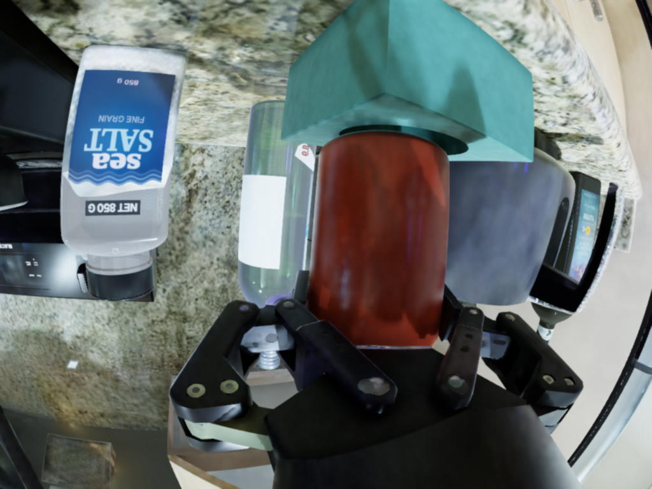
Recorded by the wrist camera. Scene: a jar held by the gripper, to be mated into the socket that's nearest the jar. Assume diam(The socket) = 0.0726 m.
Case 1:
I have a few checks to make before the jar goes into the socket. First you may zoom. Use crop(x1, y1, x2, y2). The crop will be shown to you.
crop(270, 50, 590, 370)
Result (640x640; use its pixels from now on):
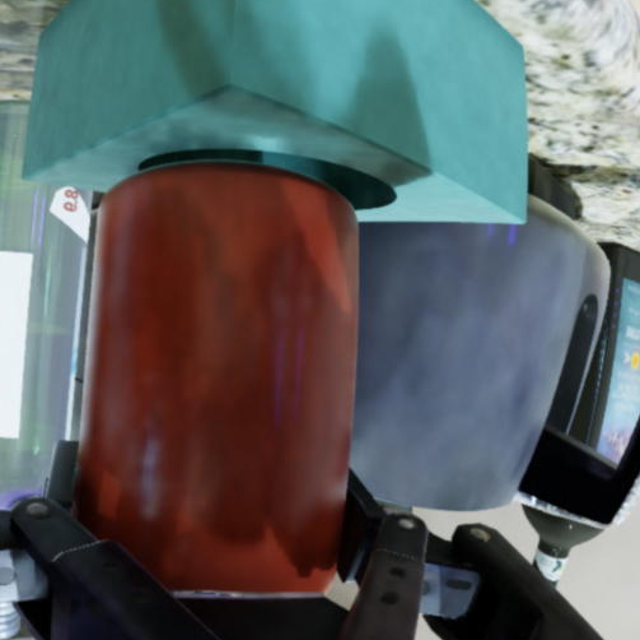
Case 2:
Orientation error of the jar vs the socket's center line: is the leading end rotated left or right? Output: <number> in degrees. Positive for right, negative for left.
-3.6
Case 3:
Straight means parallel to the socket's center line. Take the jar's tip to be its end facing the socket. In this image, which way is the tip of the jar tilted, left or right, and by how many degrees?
Left, 3.6 degrees
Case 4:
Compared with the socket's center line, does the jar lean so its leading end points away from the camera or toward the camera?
away
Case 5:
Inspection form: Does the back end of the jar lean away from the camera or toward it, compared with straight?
The back end leans 11.2° toward the camera.
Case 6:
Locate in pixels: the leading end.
(228, 207)
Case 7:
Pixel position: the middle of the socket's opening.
(267, 184)
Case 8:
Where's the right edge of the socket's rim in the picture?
(392, 203)
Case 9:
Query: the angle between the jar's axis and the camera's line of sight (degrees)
69.8°
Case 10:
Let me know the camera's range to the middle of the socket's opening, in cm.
16.3 cm
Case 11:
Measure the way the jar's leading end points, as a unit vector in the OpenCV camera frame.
[0.08, -1.00, 0.02]
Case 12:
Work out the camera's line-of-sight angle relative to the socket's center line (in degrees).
78.3°
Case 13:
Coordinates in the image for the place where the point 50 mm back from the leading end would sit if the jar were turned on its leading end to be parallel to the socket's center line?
(208, 384)
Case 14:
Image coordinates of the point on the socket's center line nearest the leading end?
(264, 212)
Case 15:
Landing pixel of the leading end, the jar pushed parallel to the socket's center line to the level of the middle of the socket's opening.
(230, 180)
